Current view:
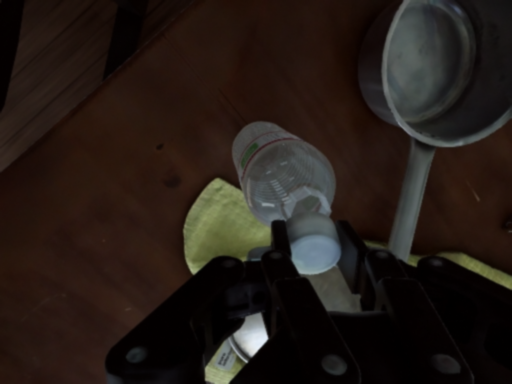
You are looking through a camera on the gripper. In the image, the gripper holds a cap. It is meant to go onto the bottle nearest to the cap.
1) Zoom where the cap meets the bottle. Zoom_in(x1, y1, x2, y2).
zoom_in(260, 170, 360, 270)
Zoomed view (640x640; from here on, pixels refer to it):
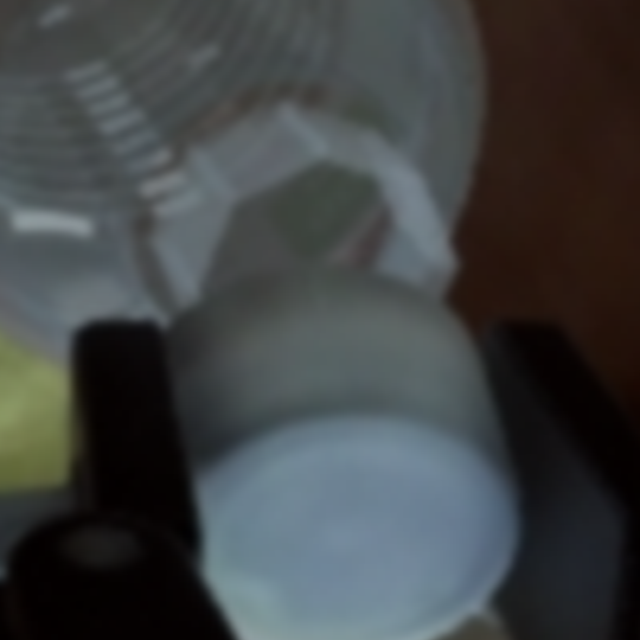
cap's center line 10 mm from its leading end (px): (322, 486)
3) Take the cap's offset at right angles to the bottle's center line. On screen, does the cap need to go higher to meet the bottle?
Yes
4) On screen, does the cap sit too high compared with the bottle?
No
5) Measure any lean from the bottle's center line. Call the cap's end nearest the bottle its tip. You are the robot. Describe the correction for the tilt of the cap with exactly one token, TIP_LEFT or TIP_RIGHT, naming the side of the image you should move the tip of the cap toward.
TIP_LEFT
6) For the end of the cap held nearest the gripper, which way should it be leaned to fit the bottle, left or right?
right
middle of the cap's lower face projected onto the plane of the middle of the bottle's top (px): (277, 362)
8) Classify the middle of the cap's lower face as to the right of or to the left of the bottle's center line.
left
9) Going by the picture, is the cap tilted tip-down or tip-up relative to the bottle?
tip-up
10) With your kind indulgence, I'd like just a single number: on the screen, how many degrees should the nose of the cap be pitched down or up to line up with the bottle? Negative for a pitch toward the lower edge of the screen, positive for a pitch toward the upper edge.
-16°
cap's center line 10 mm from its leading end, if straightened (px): (339, 458)
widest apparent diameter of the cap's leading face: 358 px
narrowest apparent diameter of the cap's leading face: 264 px
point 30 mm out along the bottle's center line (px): (443, 432)
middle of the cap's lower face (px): (303, 403)
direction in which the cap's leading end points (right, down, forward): [-0.02, -0.56, 0.83]
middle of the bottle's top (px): (322, 277)
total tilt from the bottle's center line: 17 deg
